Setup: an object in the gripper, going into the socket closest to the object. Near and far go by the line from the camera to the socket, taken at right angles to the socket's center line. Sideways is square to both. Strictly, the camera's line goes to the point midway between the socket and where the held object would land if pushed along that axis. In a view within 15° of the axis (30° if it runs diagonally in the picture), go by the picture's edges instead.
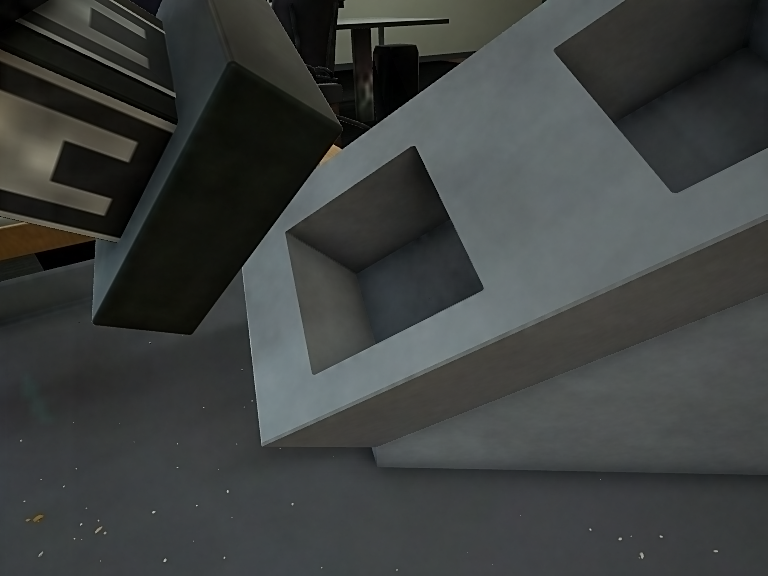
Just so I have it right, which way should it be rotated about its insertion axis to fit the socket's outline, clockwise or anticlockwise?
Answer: Clockwise
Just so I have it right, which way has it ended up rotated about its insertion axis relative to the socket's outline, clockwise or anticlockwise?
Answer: Anticlockwise
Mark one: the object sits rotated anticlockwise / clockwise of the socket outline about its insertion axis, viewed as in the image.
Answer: anticlockwise
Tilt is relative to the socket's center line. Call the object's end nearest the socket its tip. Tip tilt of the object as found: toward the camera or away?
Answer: As found, the tip is tilted 7° toward the camera.
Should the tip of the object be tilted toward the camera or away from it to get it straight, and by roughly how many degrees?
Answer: Away from the camera, 7°
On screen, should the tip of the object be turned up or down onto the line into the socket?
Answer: down
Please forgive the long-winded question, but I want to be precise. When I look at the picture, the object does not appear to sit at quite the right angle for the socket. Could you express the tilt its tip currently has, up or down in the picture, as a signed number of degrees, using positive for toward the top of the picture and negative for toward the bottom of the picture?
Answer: +12°
